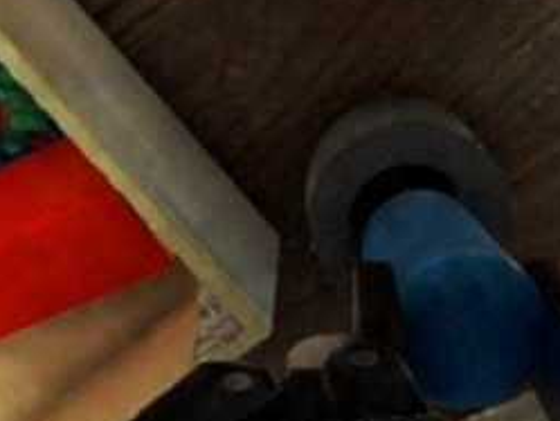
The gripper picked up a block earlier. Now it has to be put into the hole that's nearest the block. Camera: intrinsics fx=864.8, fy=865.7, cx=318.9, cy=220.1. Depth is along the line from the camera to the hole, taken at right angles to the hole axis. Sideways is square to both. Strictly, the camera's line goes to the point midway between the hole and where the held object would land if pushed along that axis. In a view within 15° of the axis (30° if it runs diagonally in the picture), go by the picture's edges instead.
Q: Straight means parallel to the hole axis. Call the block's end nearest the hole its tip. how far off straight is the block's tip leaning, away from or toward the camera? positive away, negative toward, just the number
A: +5°

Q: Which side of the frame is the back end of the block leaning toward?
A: Right

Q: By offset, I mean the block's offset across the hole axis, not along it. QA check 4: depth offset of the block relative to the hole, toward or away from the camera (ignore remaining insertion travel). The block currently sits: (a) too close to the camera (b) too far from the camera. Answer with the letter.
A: b

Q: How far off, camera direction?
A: 6.1 mm too far from the camera.
